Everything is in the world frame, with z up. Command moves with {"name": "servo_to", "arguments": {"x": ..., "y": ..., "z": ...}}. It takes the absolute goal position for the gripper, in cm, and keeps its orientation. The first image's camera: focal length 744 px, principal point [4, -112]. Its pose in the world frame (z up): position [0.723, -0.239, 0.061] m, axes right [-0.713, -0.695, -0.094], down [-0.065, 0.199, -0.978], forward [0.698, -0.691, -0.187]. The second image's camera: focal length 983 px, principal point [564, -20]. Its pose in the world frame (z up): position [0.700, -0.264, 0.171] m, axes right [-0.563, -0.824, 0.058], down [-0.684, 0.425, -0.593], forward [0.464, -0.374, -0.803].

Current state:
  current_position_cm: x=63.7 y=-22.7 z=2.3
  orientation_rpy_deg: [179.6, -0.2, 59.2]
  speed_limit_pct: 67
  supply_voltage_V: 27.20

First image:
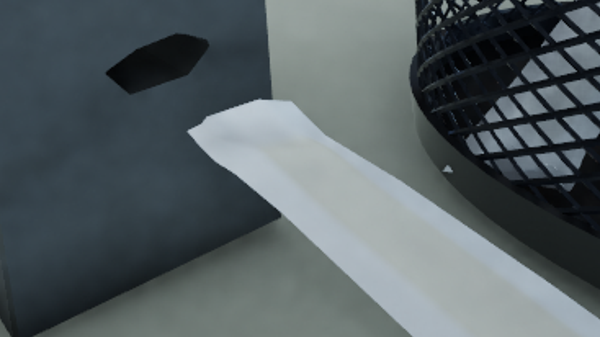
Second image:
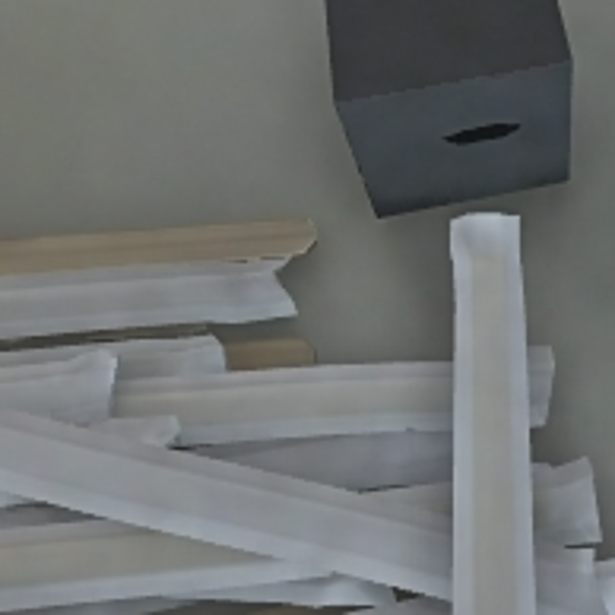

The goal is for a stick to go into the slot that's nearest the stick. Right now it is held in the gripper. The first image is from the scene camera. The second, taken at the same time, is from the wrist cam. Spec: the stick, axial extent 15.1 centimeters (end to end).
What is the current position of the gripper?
x=63.7 y=-22.7 z=2.3

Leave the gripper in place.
{"name": "servo_to", "arguments": {"x": 63.7, "y": -22.7, "z": 2.3}}

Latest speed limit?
67%
